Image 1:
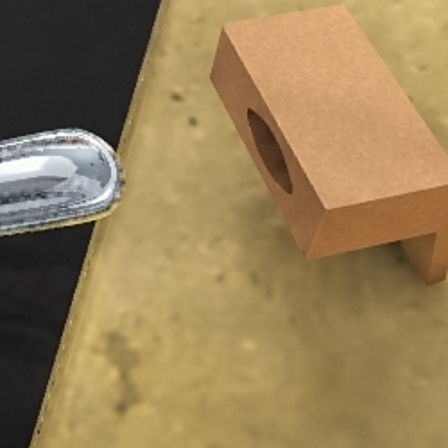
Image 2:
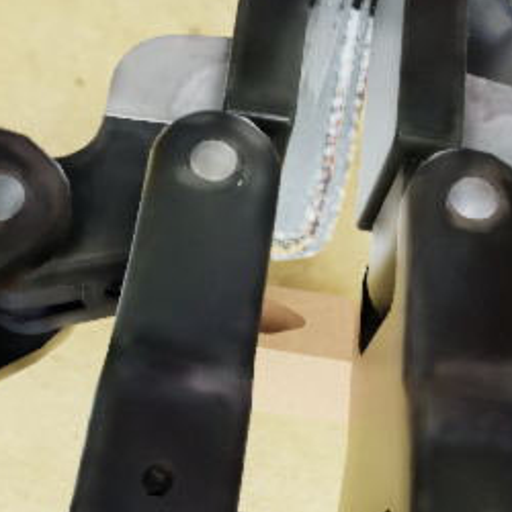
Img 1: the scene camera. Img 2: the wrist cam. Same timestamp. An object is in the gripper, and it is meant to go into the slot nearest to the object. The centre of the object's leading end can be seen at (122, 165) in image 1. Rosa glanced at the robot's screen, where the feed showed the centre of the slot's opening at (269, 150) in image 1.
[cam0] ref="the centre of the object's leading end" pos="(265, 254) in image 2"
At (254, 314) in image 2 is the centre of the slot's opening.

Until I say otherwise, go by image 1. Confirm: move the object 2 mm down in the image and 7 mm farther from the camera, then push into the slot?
Yes. It's already straight, so go ahead.
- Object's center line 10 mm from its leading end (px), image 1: (69, 174)
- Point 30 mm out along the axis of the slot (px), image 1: (123, 177)
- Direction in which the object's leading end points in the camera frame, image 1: [0.95, -0.17, 0.25]
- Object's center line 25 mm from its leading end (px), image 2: (288, 170)
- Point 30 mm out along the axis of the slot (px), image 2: (278, 232)
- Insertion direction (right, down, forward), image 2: [-0.16, 0.64, 0.76]
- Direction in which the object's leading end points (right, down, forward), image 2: [-0.15, 0.63, 0.76]
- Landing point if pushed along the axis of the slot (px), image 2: (241, 340)
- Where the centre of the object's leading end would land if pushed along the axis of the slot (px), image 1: (280, 135)
